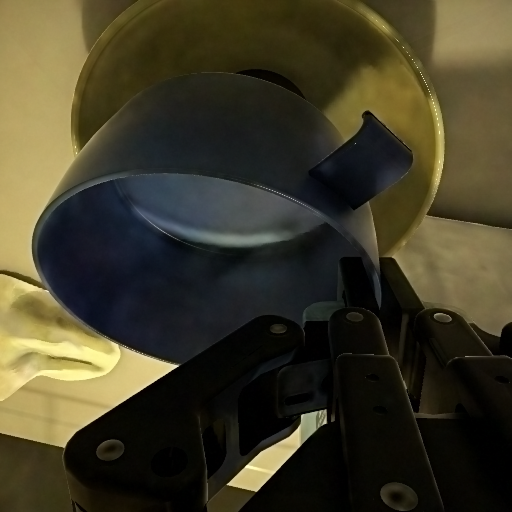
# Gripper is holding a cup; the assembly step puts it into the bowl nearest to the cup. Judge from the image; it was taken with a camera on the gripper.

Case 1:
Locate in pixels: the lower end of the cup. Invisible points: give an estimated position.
(230, 179)

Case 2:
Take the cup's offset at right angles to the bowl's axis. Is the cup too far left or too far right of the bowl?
left

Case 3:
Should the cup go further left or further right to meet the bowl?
right

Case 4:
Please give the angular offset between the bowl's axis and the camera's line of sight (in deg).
33

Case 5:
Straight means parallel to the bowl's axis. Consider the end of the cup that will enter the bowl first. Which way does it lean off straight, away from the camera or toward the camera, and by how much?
Toward the camera, 10°

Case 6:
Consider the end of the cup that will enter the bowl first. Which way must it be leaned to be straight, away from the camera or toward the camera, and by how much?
Away from the camera, 10°

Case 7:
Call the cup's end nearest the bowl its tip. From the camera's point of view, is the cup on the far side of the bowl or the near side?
The near side

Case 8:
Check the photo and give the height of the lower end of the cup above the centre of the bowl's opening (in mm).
9.4

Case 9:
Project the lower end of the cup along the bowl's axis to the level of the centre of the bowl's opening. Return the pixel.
(234, 165)

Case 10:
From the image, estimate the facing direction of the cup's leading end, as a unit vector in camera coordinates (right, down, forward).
[0.12, -0.78, 0.62]

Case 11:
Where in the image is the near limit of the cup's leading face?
(254, 72)

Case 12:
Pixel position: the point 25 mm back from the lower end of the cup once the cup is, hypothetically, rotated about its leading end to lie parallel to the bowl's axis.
(219, 219)

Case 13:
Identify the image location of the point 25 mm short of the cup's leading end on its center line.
(219, 229)

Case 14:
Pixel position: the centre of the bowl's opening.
(251, 172)

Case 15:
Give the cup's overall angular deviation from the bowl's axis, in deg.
10
